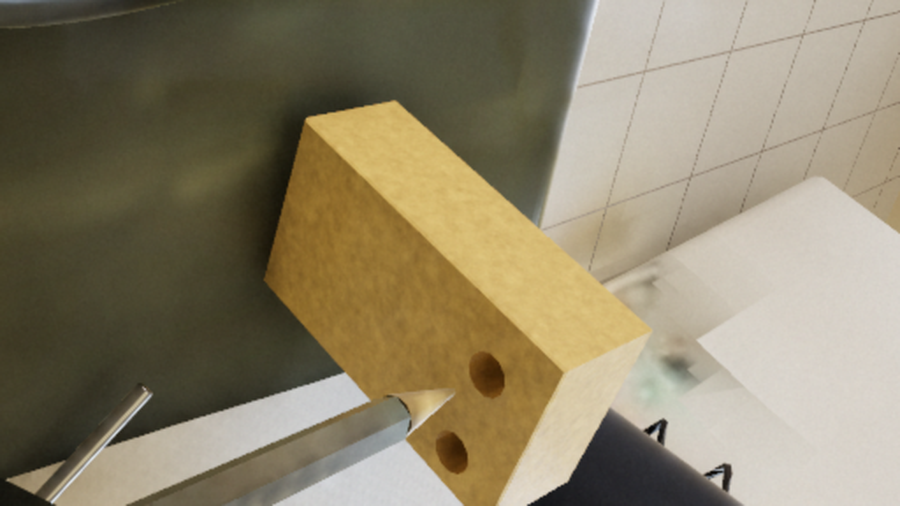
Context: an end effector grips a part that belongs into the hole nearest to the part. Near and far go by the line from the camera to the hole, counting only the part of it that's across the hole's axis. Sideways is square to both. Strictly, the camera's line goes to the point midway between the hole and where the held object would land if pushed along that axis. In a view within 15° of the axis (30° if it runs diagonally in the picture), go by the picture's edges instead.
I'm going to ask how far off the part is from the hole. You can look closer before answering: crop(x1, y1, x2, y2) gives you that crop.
crop(290, 176, 620, 506)
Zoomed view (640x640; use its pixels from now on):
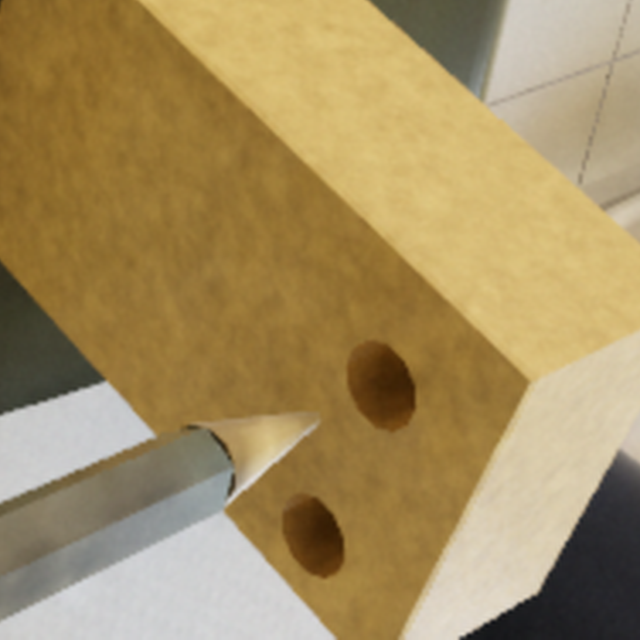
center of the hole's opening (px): (380, 385)
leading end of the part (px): (316, 417)
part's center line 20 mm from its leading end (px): (165, 486)
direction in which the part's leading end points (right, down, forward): [0.54, -0.14, 0.83]
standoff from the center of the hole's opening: 7.4 mm
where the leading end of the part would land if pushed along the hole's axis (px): (380, 387)
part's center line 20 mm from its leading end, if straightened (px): (122, 504)
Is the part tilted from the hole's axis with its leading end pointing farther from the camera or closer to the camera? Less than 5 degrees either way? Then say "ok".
farther
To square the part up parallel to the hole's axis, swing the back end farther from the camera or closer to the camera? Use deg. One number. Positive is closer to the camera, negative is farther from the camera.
-14.9
